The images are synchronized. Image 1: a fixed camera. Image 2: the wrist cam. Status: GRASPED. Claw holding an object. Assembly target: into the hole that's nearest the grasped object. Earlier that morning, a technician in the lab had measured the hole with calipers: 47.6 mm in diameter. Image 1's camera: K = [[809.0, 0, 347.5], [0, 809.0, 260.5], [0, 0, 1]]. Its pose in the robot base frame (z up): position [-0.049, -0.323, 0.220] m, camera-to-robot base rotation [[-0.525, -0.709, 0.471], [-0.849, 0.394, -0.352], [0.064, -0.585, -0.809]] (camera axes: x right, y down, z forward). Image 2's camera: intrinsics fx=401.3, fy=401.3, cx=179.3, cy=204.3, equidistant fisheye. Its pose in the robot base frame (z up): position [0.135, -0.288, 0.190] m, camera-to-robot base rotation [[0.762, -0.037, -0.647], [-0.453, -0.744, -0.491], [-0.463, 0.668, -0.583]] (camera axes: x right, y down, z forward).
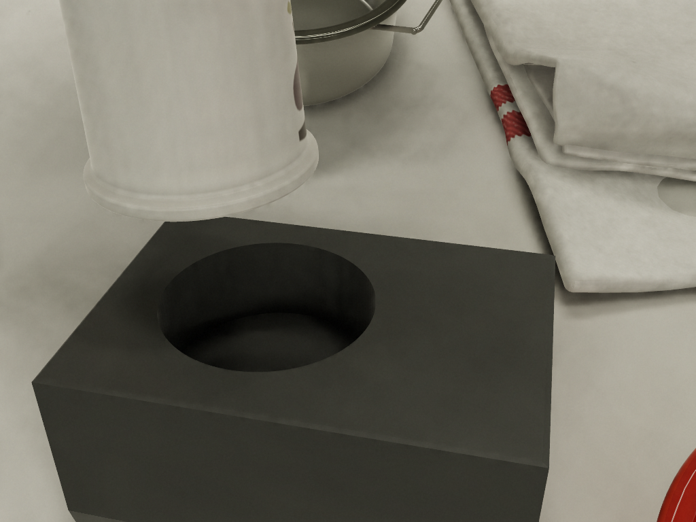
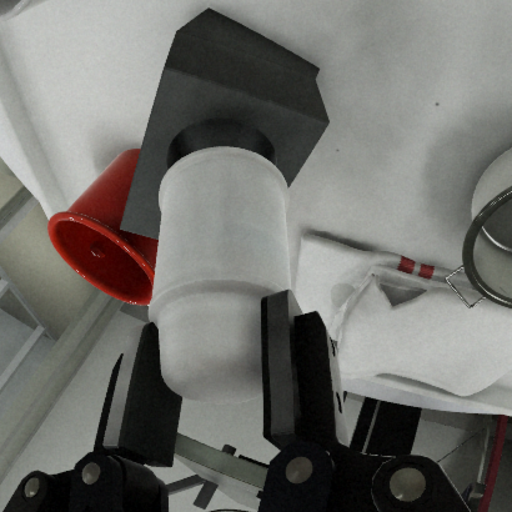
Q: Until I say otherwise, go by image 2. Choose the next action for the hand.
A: Tilt the object's back end 3° away from the camera, pivoting on its leading end. Shift the object 2 mm left and 11 mm away from the camera. Then guide it straight in.
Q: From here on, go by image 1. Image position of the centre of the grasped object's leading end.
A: [204, 166]
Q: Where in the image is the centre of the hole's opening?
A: [267, 300]
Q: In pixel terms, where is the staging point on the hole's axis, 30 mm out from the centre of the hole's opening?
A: [258, 178]
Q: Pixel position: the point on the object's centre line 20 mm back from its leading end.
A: [188, 68]
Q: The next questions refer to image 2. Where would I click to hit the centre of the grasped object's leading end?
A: [223, 199]
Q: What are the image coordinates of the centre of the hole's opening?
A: [221, 164]
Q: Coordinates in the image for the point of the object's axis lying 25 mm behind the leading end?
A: [223, 253]
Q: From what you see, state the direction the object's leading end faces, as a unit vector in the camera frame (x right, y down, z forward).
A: [0.09, -0.68, 0.73]
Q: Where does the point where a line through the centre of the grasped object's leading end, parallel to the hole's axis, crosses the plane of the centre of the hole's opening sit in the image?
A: [226, 144]
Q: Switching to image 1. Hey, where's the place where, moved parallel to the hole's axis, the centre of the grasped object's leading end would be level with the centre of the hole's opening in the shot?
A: [218, 298]
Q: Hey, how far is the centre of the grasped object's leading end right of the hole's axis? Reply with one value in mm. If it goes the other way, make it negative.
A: -11
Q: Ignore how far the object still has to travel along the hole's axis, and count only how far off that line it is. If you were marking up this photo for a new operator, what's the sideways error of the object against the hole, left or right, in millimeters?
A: Left, 11 mm
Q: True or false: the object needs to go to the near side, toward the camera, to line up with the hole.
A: True
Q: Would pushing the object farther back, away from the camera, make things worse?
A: Yes
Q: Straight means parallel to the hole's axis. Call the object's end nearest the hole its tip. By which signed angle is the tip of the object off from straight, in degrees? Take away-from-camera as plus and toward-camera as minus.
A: -2°
